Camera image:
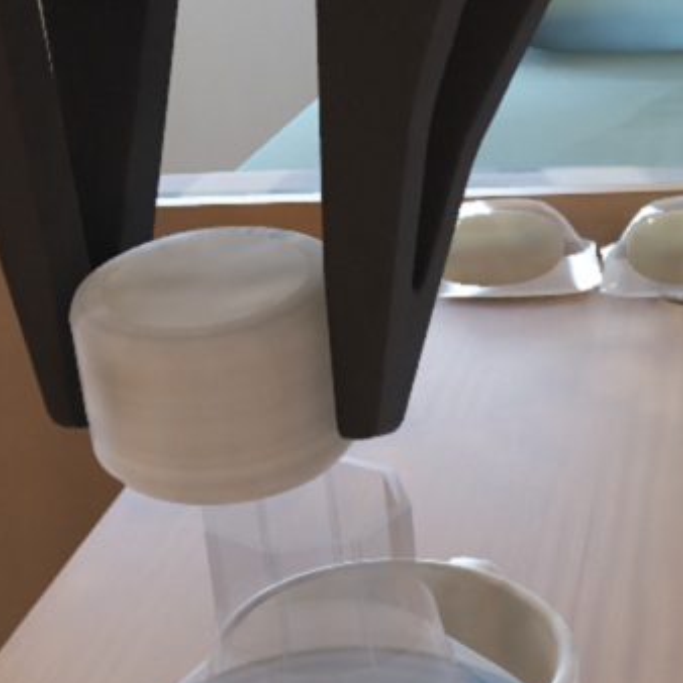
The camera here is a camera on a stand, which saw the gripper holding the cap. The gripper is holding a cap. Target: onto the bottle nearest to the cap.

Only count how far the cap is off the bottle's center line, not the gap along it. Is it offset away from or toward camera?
Toward
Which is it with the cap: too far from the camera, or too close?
Too close to the camera, 2.4 mm.
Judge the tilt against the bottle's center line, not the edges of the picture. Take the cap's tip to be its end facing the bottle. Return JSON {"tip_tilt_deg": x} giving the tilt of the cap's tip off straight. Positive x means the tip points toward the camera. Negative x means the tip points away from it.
{"tip_tilt_deg": -7}
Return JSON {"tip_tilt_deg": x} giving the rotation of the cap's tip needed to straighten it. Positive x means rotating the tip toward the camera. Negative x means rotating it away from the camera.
{"tip_tilt_deg": 7}
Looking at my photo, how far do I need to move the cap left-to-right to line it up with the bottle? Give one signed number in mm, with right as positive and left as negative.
+6.9 mm
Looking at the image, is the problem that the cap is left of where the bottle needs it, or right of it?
It's left of it.
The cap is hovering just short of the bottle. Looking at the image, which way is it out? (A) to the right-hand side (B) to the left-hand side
B
